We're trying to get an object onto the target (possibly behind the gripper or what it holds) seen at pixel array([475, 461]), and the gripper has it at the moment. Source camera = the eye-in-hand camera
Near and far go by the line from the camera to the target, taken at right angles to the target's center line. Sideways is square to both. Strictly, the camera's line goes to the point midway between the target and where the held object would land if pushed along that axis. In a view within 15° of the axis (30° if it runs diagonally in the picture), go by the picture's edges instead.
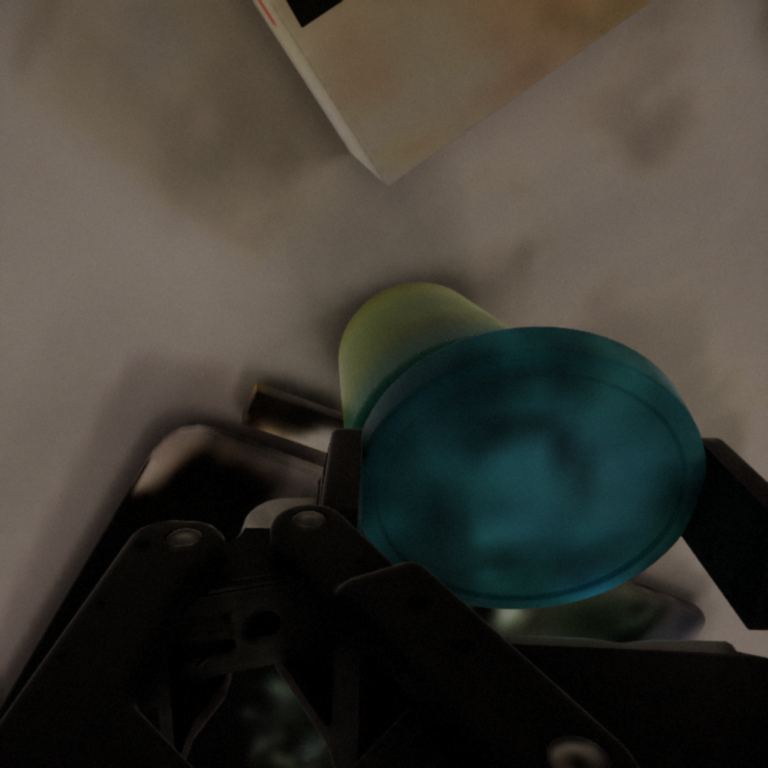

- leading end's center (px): (521, 468)
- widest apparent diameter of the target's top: 264 px
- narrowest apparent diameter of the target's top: 217 px
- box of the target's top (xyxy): [345, 339, 600, 569]
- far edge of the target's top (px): (531, 548)
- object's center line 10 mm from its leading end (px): (528, 500)
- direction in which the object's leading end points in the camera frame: [0.01, -0.57, 0.82]
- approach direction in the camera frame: [-0.18, -0.40, 0.90]

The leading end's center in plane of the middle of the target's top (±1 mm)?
no
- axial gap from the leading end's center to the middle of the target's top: 24.0 mm
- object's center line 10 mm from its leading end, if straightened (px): (538, 492)
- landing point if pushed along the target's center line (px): (488, 418)

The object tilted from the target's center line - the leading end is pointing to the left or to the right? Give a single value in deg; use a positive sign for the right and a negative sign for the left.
15.0

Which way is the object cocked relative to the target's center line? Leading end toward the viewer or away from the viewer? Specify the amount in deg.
toward, 3.9°

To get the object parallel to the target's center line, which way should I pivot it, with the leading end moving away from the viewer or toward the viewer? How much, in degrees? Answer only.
away, 3.9°

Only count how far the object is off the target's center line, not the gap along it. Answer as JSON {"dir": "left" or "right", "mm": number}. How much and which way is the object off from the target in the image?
{"dir": "right", "mm": 8.3}

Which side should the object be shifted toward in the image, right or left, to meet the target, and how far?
Left, 8.3 mm

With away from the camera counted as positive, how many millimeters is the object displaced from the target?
-8.9 mm

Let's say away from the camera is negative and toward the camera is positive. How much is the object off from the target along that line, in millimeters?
+8.9 mm
